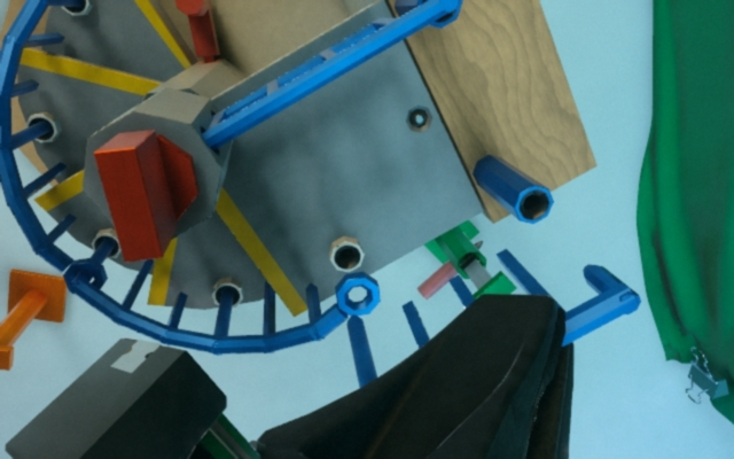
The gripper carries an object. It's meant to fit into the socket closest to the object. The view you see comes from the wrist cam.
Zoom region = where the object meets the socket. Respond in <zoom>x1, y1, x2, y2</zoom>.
<zoom>300, 270, 420, 390</zoom>
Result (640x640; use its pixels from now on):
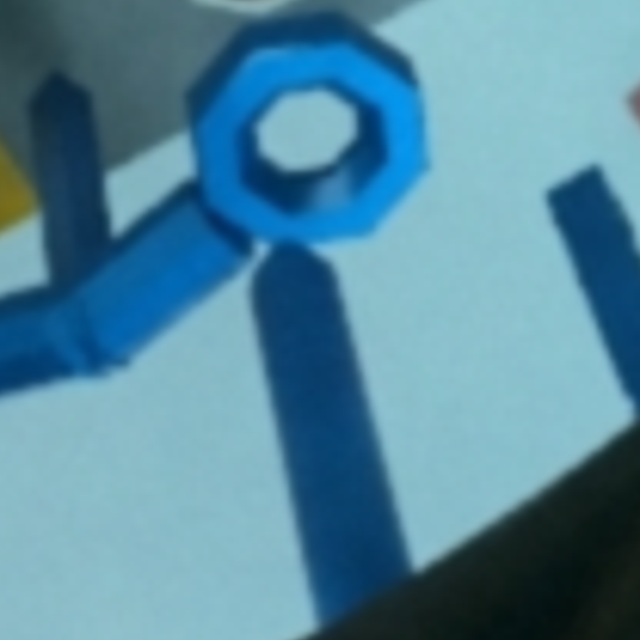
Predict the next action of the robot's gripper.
Move the object 4 mm right and 4 mm toward the camera. Then guide it straight in.
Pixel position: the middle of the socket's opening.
(312, 146)
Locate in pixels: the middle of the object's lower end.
(286, 256)
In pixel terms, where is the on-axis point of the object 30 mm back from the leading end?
(349, 530)
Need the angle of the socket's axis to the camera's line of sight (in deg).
31 degrees
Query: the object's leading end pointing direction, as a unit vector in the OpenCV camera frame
[-0.15, -0.38, 0.91]
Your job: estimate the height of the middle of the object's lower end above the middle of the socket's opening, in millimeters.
7 mm
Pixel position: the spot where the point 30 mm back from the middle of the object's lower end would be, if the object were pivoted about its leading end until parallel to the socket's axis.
(356, 530)
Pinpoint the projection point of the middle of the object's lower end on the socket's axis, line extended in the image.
(327, 198)
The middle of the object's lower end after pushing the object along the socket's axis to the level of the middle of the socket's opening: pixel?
(272, 202)
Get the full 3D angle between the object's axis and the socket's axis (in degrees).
1 degree
